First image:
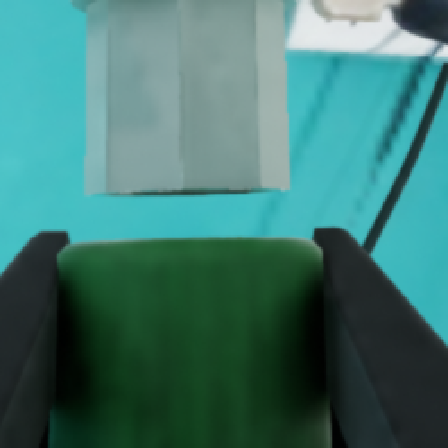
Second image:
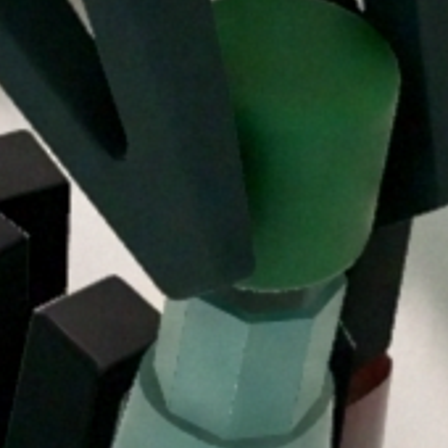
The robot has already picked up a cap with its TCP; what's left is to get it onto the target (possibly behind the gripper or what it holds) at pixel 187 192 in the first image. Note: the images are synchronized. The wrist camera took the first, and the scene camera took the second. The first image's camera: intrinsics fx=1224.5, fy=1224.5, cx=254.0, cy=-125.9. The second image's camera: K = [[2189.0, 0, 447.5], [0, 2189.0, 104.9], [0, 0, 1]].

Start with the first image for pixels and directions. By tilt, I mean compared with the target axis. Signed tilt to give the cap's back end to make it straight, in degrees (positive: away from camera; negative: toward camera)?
+2°
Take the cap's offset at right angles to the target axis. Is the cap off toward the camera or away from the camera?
toward the camera
